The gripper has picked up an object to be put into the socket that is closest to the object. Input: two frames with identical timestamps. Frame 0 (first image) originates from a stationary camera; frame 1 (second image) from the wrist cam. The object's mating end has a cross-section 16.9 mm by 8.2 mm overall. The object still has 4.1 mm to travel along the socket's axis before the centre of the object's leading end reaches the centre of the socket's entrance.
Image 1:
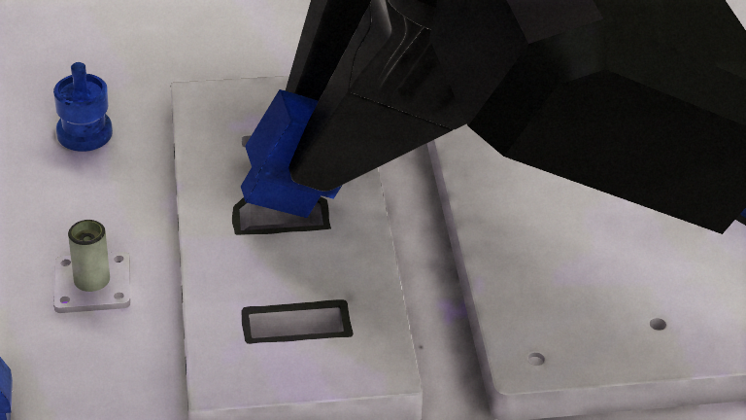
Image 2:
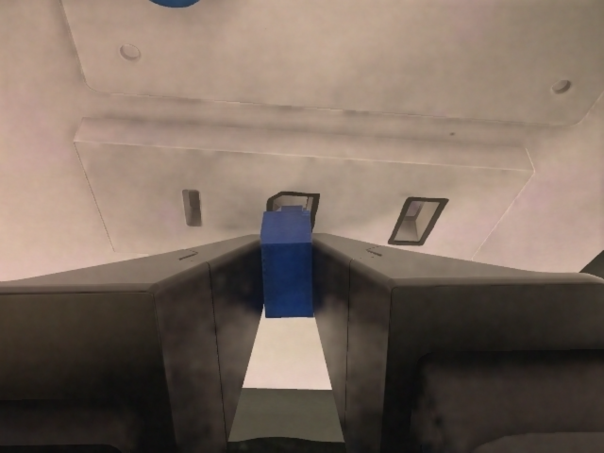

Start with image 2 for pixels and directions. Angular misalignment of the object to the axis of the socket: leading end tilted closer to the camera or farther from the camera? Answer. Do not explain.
Farther
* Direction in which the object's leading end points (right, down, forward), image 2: [0.00, -0.44, 0.90]
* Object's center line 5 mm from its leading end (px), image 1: (282, 184)
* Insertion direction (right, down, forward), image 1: [-0.02, 0.75, 0.66]

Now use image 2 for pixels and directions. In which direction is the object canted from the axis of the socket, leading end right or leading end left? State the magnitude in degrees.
1° right

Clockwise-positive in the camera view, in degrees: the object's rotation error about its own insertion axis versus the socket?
-8°

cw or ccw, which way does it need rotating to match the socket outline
cw
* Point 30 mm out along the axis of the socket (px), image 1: (278, 113)
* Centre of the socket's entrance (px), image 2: (290, 217)
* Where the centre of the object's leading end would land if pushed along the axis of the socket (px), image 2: (289, 220)
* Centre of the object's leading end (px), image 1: (273, 199)

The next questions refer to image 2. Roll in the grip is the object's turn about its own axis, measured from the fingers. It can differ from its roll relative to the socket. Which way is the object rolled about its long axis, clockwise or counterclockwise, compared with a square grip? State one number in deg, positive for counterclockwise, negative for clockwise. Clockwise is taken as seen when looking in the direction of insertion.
1
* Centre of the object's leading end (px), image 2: (289, 232)

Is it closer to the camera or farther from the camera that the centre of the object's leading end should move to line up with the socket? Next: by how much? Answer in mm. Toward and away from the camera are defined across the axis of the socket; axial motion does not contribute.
1.7 mm closer

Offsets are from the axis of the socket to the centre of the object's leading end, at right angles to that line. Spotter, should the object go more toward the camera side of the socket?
Yes
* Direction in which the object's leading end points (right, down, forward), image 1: [-0.48, 0.73, 0.49]
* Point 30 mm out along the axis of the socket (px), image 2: (290, 312)
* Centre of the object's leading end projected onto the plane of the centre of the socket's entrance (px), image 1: (273, 212)
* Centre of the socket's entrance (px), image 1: (280, 212)

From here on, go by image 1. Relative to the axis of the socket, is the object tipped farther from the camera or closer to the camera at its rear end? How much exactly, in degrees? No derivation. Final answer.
6° farther

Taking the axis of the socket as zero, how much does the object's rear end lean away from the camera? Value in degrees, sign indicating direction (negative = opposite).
6
